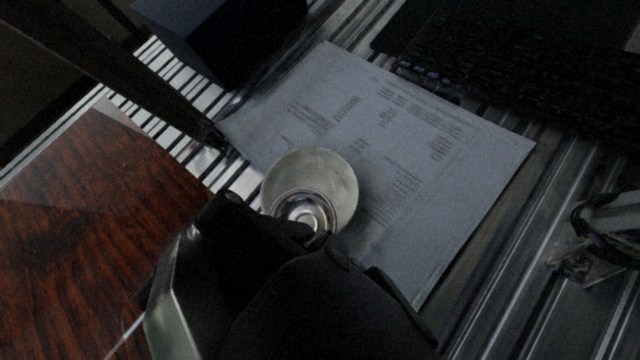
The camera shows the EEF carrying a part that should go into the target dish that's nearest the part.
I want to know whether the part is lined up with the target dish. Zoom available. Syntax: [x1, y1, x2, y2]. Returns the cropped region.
[160, 0, 520, 360]
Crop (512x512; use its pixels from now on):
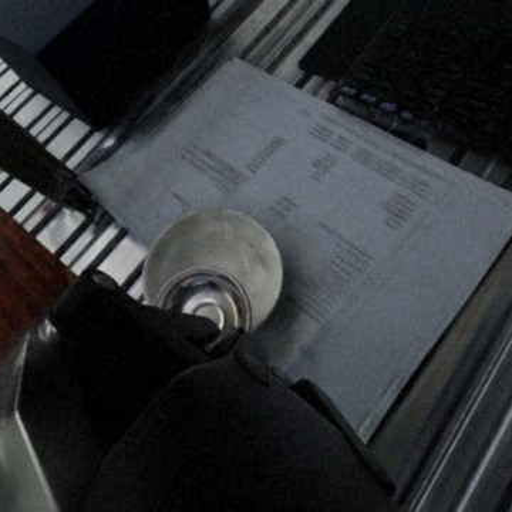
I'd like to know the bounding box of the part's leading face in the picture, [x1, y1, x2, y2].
[173, 285, 242, 359]
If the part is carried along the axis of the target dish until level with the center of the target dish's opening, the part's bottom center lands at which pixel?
x=208, y=321
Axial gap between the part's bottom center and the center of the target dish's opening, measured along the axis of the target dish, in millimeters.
Hard to tell from this far: about 0 to 13 mm. A closer look would settle it.
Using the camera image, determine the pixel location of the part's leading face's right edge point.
x=242, y=319
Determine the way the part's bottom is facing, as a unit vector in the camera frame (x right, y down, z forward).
[0.29, 0.32, 0.90]
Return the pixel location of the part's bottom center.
x=206, y=320
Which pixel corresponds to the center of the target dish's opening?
x=209, y=271
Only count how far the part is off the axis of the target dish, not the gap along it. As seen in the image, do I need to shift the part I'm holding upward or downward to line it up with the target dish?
upward
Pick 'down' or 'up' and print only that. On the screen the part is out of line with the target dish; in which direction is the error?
down
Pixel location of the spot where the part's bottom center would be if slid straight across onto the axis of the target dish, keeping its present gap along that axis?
x=207, y=269
